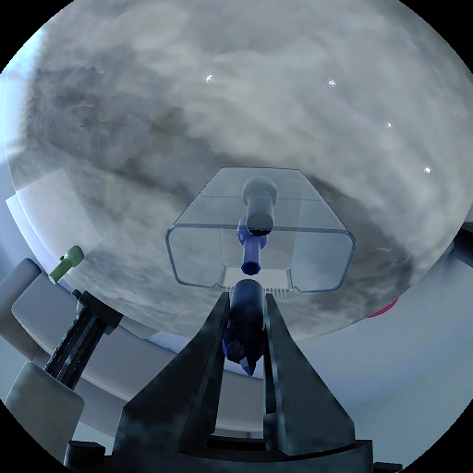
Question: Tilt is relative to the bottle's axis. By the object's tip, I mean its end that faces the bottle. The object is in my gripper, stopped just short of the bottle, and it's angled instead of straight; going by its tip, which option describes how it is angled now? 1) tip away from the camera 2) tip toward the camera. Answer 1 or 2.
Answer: 1

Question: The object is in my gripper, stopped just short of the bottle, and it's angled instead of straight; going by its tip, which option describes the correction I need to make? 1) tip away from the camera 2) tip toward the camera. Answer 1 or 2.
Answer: 2

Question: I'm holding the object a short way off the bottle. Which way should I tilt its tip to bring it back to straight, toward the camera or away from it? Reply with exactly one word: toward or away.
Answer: toward

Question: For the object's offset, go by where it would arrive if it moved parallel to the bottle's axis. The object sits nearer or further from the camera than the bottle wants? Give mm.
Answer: Nearer, 3 mm.
